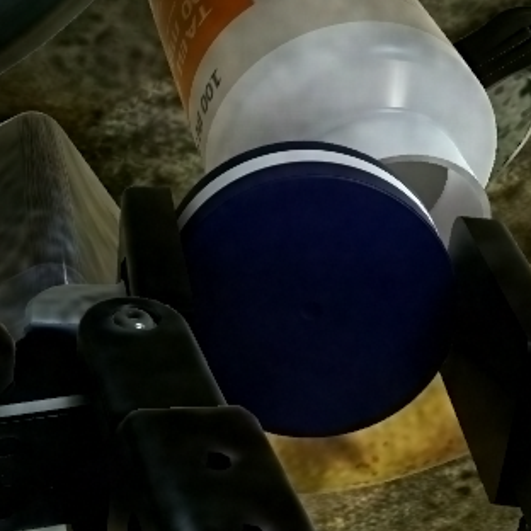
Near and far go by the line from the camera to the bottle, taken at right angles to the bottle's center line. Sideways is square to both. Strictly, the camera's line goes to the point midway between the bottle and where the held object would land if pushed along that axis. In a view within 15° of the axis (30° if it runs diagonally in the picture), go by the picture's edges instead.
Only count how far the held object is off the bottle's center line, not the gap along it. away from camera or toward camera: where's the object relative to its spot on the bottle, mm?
toward camera, 15 mm
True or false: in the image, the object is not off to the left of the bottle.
False
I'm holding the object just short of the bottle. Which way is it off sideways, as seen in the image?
Left.
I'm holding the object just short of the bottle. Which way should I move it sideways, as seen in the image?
Right.
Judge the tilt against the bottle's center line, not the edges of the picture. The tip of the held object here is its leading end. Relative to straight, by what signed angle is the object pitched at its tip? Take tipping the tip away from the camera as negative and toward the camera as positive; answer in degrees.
-18°
